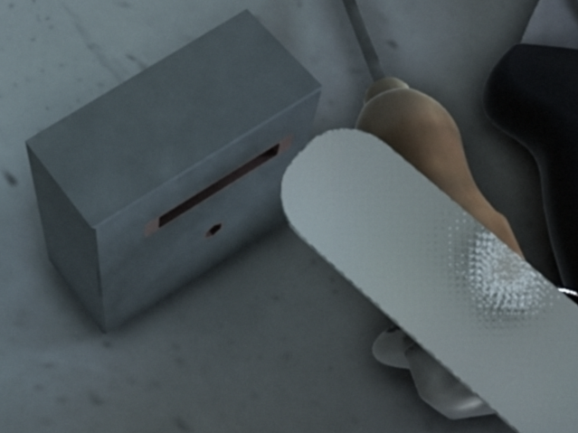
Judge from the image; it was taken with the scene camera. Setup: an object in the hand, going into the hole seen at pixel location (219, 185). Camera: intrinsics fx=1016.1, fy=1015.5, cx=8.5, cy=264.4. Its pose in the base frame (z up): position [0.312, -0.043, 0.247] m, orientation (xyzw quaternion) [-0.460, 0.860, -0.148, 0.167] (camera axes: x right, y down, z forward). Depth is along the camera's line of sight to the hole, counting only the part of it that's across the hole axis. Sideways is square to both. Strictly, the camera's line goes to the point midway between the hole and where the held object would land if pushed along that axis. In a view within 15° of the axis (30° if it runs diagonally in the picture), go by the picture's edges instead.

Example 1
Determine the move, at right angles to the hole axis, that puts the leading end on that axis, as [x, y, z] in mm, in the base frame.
[0.0, 14.2, -10.5]
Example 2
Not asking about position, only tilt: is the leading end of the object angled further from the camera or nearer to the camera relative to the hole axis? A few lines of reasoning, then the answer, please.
If it were straight, the object would be seen about 70° from end-on
It's seen about 90° from end-on
Its tail end leans 90 - 70 = 20° further from the camera, so its leading end points nearer to the camera
Answer: nearer
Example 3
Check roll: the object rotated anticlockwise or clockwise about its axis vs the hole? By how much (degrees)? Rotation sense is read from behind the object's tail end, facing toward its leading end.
1° anticlockwise
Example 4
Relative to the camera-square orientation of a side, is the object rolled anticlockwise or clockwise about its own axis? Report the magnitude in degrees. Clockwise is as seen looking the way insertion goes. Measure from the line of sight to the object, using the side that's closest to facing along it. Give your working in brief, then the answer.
Across its leading end, its midline runs from x=275, y=177 to x=321, y=127
Square to the camera, that would run from x=273, y=179 to x=324, y=123
So it's rolled about 26° clockwise
Answer: 26° clockwise
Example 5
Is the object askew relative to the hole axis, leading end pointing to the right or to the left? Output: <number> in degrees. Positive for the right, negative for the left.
-7
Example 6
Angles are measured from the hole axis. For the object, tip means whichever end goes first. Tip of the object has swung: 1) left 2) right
1
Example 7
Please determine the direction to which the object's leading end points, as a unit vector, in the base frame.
[0.93, 0.24, 0.27]
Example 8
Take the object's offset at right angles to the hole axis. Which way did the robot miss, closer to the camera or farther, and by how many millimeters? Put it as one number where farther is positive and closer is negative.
-4.6 mm
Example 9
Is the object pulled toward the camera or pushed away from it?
pulled
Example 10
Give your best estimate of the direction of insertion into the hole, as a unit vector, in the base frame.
[1.00, 0.00, 0.00]
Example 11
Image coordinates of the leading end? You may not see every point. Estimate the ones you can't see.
x=298, y=152
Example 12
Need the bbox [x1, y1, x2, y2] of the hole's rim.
[158, 142, 280, 228]
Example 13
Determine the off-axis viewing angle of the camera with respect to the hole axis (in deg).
69
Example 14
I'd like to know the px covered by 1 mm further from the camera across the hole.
1.7
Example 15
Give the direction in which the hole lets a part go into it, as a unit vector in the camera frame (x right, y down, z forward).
[-0.52, -0.74, 0.42]
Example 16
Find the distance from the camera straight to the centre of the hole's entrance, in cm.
23.0 cm
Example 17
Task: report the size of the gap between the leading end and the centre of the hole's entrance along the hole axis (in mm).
7.8
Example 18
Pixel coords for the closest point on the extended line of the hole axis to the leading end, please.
x=241, y=210
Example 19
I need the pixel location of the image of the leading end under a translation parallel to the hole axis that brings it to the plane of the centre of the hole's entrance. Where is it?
x=275, y=126
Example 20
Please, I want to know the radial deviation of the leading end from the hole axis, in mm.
17.6
